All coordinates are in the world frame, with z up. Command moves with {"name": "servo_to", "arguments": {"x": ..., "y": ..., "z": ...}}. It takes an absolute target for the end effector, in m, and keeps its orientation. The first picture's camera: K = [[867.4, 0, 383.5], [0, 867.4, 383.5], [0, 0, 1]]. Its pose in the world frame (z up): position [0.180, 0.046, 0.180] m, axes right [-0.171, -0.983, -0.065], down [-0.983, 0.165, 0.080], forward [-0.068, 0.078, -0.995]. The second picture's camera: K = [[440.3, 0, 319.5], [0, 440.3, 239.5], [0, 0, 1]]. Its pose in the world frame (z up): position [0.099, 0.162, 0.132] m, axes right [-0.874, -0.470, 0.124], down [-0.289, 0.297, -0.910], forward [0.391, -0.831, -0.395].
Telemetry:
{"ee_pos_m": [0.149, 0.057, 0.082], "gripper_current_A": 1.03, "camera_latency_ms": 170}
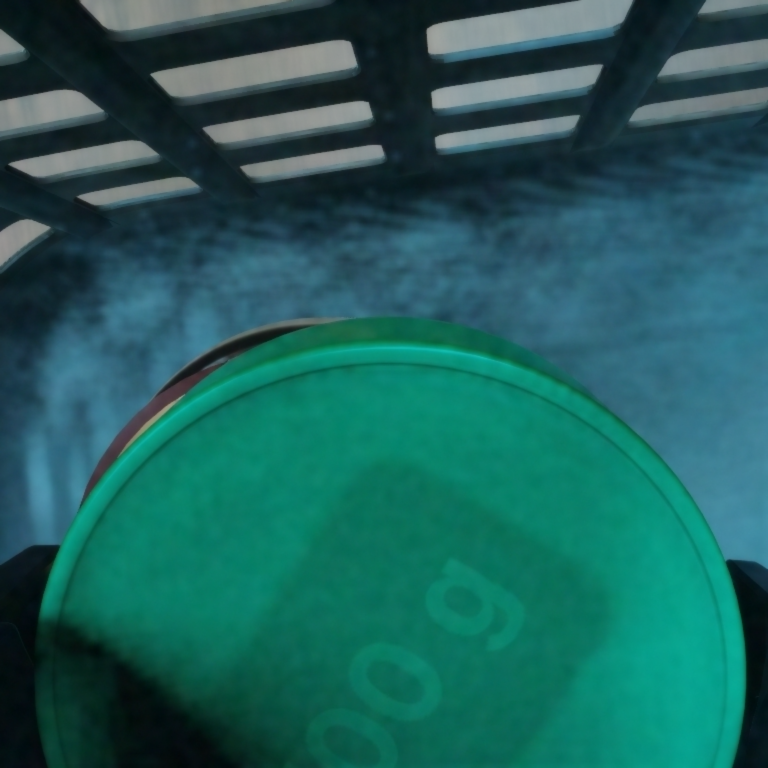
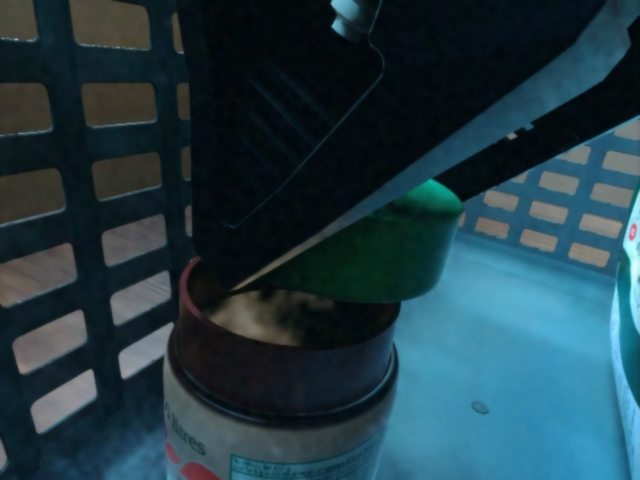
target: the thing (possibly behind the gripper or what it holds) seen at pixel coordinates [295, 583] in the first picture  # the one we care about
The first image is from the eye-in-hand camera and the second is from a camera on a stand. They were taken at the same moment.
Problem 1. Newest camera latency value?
170 ms

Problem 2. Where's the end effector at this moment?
[0.149, 0.057, 0.082]

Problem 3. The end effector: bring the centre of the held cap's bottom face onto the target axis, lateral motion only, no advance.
{"name": "servo_to", "arguments": {"x": 0.151, "y": 0.069, "z": 0.082}}
